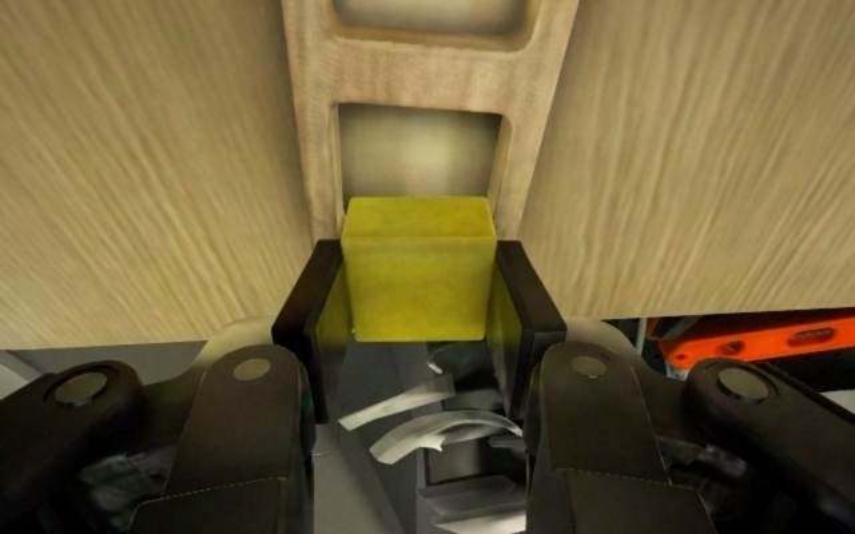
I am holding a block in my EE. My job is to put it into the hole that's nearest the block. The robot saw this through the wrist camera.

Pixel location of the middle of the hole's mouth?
x=418, y=187
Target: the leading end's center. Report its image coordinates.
x=419, y=249
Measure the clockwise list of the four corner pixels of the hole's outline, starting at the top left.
x=328, y=100, x=518, y=115, x=486, y=253, x=337, y=245
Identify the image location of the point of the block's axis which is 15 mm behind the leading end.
x=419, y=289
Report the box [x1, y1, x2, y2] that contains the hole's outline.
[328, 100, 518, 253]
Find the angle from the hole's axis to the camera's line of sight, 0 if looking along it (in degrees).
31°
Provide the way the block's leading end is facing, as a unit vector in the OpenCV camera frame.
[-0.02, -0.63, 0.78]
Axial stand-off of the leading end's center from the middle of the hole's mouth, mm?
6.2 mm
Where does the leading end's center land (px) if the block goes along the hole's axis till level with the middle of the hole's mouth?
x=418, y=234
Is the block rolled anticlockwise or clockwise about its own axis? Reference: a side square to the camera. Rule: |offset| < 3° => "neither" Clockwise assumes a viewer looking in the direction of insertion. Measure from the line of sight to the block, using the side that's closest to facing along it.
neither
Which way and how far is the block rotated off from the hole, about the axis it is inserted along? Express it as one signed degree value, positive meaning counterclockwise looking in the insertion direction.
+4°
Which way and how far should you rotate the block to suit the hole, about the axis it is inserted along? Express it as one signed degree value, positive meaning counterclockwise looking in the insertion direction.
-4°
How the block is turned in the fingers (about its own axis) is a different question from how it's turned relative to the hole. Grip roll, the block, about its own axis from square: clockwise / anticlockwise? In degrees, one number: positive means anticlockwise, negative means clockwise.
1
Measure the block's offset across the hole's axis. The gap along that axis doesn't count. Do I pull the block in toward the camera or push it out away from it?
Pull it in toward the camera, 13.9 mm.
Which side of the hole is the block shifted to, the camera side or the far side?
The far side, 13.9 mm.
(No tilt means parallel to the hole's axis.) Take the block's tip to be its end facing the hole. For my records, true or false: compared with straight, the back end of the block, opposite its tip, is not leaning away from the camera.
True
